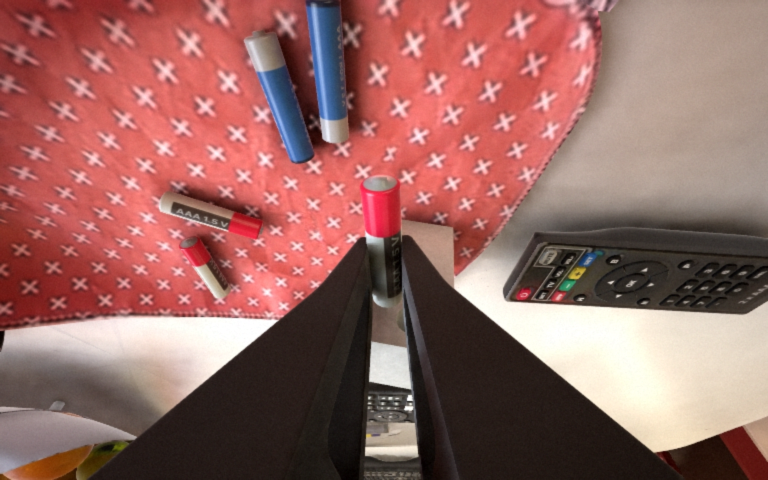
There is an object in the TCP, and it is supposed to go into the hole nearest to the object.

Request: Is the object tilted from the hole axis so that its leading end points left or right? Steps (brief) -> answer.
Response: Leading end at [388, 296]
30 mm back along its center line: [383, 225]
If it were straight, that would be at [397, 231]
The difference has a component of 15.8 px left
At about 3.63 px/mm, that's 15.8 / 3.63 = 4.4 mm
Its rear end leans asin(4.4 / 30) = 8° that way, so its leading end points right
=> right

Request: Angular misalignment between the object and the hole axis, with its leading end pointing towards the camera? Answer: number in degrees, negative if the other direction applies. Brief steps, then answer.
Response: Leading end at [388, 296]
30 mm back along its center line: [383, 225]
If it were straight, that would be at [397, 231]
The difference has a component of 4.2 px farther from the camera
At about 2.43 px/mm, that's 4.2 / 2.43 = 1.7 mm
Its rear end leans asin(1.7 / 30) = 3° that way, so its leading end points closer to the camera
=> 3
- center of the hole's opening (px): [411, 320]
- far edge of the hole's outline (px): [413, 307]
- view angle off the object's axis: 41 degrees
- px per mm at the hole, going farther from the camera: 2.4
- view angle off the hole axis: 33 degrees
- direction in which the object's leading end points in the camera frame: [0.05, 0.78, 0.63]
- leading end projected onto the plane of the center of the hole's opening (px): [385, 316]
